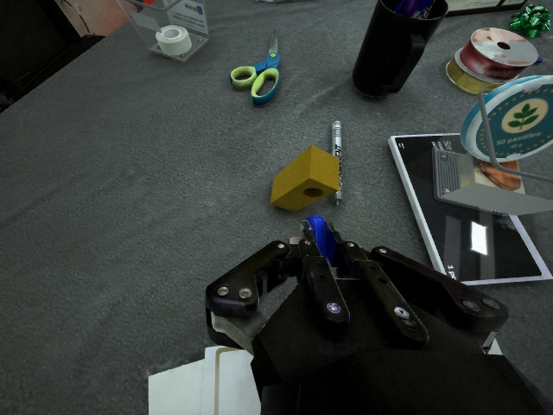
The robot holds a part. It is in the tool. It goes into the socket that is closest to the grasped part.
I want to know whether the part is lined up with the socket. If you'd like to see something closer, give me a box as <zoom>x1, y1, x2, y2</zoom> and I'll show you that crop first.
<zoom>270, 170, 370, 270</zoom>
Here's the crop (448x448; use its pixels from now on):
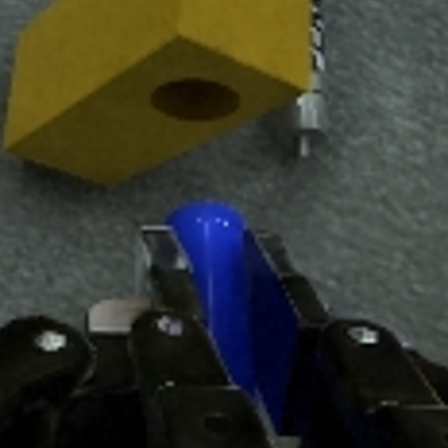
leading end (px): [203, 221]
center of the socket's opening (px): [195, 101]
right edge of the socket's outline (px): [241, 103]
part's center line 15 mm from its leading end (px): [207, 286]
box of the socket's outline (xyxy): [150, 79, 240, 121]
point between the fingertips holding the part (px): [207, 275]
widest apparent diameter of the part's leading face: 83 px
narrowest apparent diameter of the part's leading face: 41 px
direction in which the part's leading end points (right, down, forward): [0.05, -0.83, 0.55]
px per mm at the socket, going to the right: 4.7
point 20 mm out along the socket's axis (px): [190, 187]
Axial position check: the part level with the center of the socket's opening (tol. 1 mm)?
no
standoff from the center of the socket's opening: 24.7 mm
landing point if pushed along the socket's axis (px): [208, 116]
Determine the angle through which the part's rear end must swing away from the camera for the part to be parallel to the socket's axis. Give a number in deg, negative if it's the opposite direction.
10
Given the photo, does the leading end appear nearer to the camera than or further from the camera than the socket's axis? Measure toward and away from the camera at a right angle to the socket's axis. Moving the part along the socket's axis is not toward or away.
further
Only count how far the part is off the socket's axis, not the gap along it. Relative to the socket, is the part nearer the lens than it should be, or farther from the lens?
Farther
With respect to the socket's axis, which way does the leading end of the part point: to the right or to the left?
left
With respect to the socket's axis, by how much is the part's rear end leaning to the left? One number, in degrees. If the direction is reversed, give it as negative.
-6
